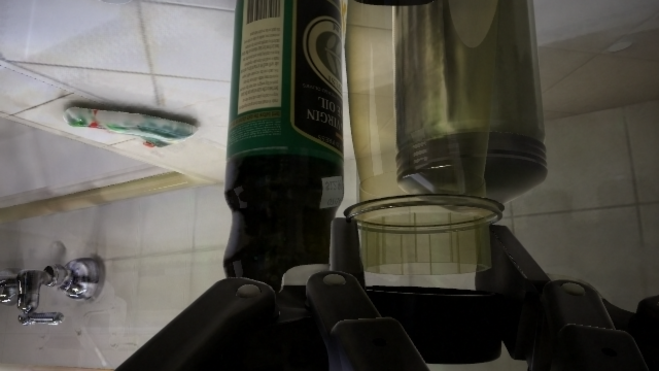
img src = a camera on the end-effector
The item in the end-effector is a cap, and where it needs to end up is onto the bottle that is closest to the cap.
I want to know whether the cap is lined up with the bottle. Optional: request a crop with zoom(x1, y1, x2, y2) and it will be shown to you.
zoom(340, 121, 590, 371)
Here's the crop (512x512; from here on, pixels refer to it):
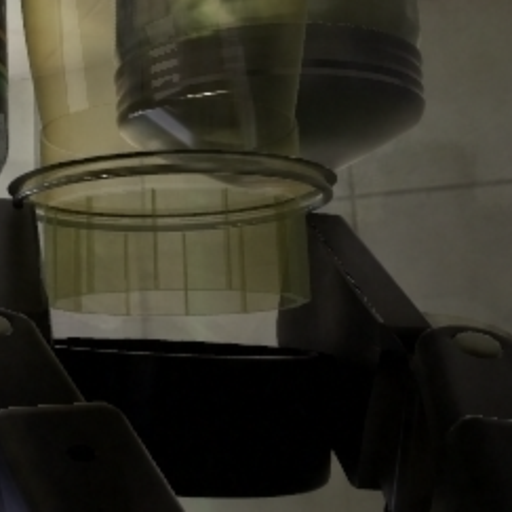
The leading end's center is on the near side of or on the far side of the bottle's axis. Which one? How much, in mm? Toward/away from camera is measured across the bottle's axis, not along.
Hard to tell from this view: probably between 4.0 mm to the near side and 7.0 mm to the far side. A closer look or another angle would help.
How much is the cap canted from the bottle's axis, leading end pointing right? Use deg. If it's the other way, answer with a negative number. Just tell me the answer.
4
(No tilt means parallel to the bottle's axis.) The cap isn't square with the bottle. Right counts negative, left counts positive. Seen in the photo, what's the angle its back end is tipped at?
4°
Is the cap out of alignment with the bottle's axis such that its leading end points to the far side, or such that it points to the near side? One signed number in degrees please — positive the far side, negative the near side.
-7
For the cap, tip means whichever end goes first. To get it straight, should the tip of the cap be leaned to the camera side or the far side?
Lean it 7° to the far side.
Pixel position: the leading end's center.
(174, 345)
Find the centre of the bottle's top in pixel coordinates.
(173, 304)
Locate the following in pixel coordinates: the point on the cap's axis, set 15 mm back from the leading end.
(171, 463)
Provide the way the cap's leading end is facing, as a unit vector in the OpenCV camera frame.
[0.04, -0.99, 0.12]
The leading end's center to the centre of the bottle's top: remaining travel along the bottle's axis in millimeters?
5.3 mm
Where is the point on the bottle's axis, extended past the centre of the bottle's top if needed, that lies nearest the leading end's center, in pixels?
(174, 345)
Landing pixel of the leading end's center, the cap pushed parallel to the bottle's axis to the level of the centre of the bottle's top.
(172, 304)
